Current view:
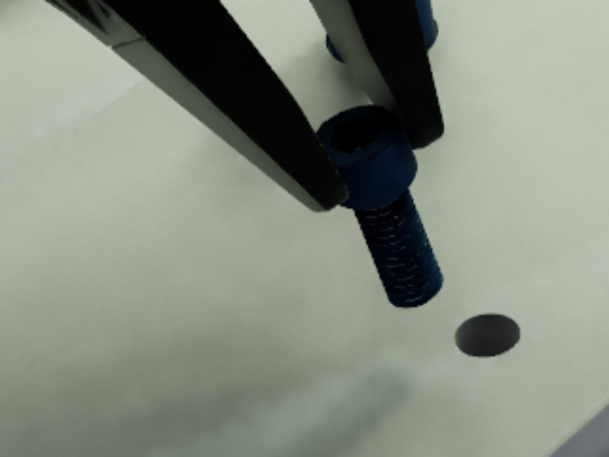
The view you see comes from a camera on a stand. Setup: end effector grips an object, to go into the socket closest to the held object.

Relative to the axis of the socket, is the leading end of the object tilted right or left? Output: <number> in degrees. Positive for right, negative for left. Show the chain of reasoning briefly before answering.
Leading end at (416, 289)
20 mm back along its center line: (373, 181)
If it were straight, that would be at (399, 176)
The difference has a component of 26.2 px left
At about 7.47 px/mm, that's 26.2 / 7.47 = 3.5 mm
Its tail end leans asin(3.5 / 20) = 10° that way, so its leading end points right
Answer: +10
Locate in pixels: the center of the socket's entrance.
(487, 335)
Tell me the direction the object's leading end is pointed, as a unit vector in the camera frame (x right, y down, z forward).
[0.24, 0.74, 0.63]
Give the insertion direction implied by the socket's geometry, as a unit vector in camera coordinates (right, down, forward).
[0.06, 0.77, 0.64]
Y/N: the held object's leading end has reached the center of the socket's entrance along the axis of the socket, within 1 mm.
no
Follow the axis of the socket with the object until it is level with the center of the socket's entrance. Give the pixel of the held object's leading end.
(424, 342)
